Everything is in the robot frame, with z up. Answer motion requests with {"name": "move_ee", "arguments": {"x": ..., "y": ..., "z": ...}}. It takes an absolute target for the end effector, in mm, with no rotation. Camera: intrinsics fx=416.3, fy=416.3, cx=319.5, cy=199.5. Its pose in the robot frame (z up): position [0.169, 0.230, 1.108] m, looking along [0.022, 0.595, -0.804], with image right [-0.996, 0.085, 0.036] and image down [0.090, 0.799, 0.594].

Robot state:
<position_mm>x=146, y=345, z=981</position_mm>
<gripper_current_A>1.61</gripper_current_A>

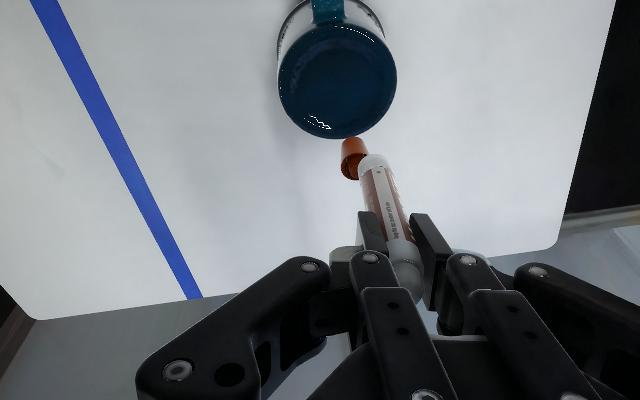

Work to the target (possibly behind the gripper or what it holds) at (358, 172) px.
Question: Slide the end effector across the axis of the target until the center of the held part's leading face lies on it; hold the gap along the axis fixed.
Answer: {"name": "move_ee", "arguments": {"x": 154, "y": 348, "z": 981}}
